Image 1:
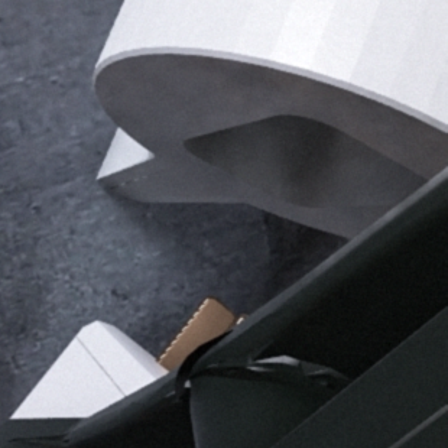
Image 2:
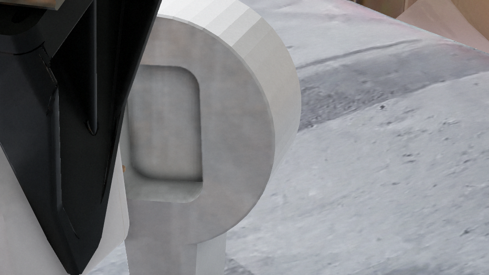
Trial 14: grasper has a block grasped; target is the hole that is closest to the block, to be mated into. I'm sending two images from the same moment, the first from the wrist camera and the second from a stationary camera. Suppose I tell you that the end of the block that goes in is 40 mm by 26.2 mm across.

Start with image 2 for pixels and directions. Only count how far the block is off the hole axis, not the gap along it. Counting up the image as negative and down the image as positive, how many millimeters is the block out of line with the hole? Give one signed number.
-5.0 mm
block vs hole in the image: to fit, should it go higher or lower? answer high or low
low
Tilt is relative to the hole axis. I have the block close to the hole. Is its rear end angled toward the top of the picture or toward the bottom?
Bottom
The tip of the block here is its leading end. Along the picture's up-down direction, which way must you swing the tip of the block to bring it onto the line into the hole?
Downward
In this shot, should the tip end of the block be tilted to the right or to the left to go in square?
It should be tilted to the left.
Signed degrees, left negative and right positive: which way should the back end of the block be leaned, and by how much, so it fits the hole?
+13.5°
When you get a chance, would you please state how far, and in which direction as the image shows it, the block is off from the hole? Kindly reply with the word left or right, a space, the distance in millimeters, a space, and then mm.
left 2.9 mm
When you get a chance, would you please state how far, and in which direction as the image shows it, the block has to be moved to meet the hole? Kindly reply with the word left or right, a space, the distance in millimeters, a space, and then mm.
right 2.9 mm
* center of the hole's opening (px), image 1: (298, 168)
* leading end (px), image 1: (240, 313)
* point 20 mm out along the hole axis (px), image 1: (253, 282)
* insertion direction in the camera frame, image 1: [0.39, -0.92, 0.09]
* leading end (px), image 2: (115, 145)
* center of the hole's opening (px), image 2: (154, 134)
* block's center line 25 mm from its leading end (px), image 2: (63, 187)
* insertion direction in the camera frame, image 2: [0.24, -0.31, 0.92]
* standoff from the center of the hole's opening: 26.0 mm
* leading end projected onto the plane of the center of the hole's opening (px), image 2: (144, 117)
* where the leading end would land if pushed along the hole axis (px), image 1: (303, 158)
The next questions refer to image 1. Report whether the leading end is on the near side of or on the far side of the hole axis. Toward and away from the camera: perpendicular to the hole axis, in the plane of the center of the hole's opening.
near side
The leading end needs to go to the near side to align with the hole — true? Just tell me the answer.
no
